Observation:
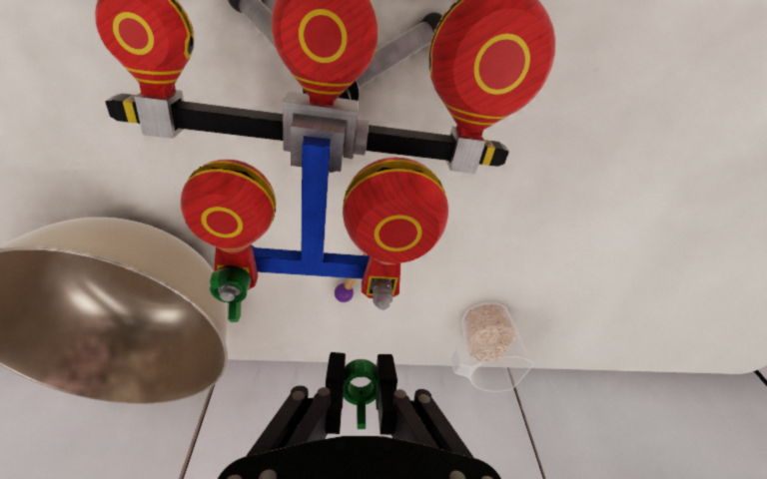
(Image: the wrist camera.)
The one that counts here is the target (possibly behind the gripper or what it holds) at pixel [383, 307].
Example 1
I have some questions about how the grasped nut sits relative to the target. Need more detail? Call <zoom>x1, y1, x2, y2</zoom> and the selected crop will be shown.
<zoom>250, 270, 450, 470</zoom>
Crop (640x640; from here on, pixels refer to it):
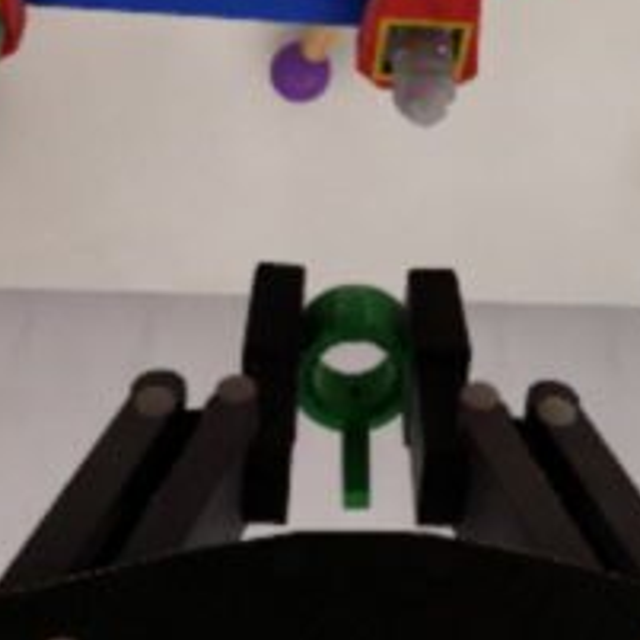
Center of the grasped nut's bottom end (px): [353, 334]
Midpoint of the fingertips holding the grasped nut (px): [353, 321]
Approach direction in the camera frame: [-0.03, -0.63, 0.78]
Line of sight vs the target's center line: 49 degrees
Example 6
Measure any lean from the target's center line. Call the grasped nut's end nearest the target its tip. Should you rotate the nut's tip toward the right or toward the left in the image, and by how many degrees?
Toward the right, 3°
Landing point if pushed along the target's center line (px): [356, 168]
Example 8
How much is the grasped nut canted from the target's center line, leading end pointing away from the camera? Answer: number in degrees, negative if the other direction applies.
24
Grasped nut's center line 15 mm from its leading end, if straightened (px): [350, 430]
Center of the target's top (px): [425, 119]
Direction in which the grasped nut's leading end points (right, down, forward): [-0.07, -0.26, 0.96]
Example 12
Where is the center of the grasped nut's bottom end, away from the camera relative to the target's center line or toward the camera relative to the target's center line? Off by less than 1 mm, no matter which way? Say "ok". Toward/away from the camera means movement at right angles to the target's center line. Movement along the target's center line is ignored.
Away
